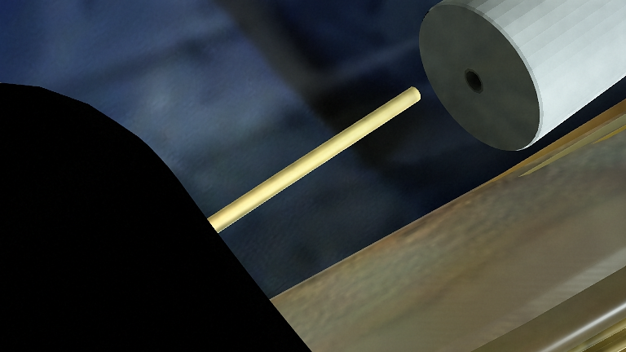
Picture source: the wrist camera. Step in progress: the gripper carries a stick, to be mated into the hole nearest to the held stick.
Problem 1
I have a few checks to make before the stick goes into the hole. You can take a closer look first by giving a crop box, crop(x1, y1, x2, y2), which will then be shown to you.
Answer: crop(300, 20, 520, 240)
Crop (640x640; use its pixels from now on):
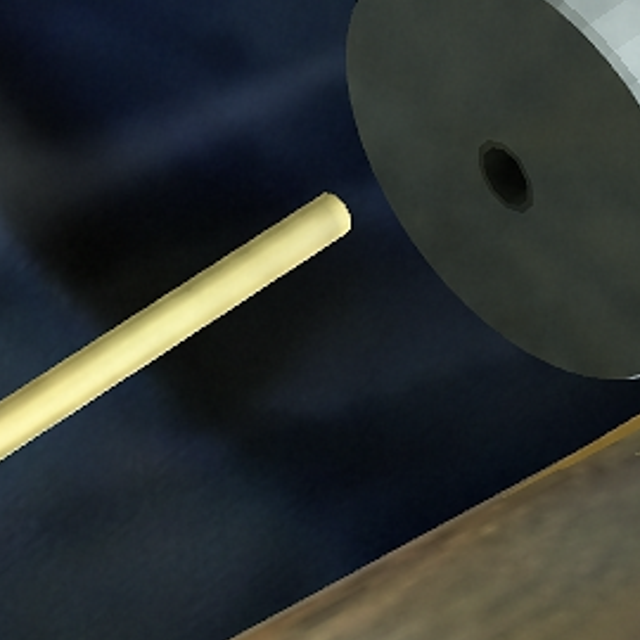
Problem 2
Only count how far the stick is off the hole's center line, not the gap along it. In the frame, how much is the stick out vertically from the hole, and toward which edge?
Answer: 5.3 mm, toward the top edge
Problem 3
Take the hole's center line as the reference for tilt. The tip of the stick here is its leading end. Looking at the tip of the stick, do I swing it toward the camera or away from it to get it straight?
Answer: Toward
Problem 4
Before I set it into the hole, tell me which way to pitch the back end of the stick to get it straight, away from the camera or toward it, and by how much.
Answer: Away from the camera by 5°
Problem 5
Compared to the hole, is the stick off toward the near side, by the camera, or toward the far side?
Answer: Toward the far side, 3.5 mm.
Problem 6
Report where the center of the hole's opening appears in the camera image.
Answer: (505, 176)
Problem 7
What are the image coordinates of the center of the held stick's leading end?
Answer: (335, 212)
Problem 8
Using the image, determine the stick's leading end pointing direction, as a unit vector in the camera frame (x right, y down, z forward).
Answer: [0.79, -0.54, 0.29]
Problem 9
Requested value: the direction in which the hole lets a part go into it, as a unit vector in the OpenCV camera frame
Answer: [0.81, -0.55, 0.21]
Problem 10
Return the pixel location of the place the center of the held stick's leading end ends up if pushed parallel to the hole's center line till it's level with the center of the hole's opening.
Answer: (450, 136)
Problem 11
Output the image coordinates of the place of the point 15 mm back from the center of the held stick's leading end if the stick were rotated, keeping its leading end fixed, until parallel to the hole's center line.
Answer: (191, 308)
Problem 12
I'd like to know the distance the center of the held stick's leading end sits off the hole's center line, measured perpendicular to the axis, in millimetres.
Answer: 6.4
